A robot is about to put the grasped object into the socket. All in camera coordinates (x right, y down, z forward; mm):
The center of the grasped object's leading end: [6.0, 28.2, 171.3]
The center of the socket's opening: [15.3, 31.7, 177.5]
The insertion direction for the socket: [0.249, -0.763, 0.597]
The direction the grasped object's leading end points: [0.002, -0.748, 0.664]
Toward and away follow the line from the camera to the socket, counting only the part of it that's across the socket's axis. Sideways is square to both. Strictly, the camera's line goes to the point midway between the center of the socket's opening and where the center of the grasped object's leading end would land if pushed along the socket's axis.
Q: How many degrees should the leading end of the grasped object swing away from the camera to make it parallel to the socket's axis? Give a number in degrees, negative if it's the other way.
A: -4.6
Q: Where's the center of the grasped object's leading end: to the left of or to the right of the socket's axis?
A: Left
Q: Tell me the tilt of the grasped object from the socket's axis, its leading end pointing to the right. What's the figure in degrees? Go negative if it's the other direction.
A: -14.0
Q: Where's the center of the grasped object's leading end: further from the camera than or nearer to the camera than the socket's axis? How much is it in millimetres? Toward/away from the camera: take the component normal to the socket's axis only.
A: Nearer, 6.4 mm
